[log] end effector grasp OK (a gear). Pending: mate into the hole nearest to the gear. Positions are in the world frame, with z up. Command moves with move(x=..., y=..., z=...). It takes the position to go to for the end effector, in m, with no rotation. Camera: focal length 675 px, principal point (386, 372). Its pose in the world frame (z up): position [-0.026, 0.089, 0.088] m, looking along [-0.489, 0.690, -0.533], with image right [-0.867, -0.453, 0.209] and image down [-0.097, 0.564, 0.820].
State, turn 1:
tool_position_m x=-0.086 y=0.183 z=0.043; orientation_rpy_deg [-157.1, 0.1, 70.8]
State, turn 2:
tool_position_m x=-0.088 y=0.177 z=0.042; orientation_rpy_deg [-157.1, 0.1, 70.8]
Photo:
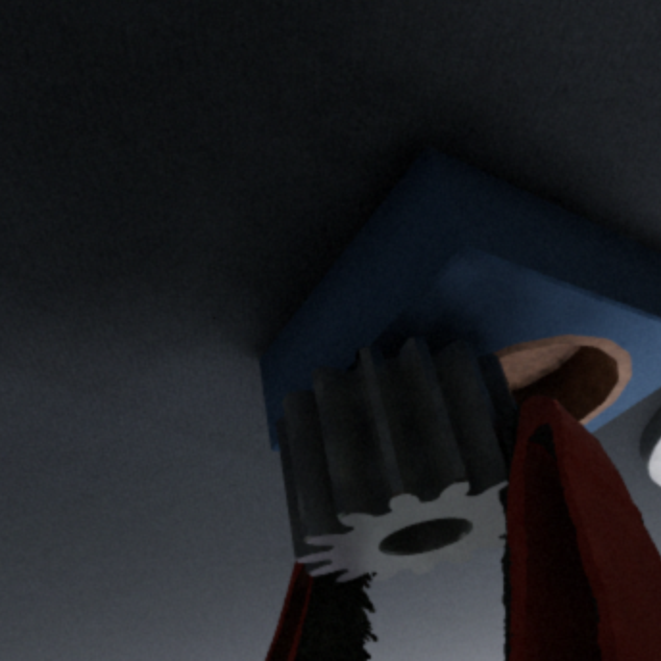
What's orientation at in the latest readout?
[-157.1, 0.1, 70.8]

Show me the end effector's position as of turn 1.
x=-0.086 y=0.183 z=0.043
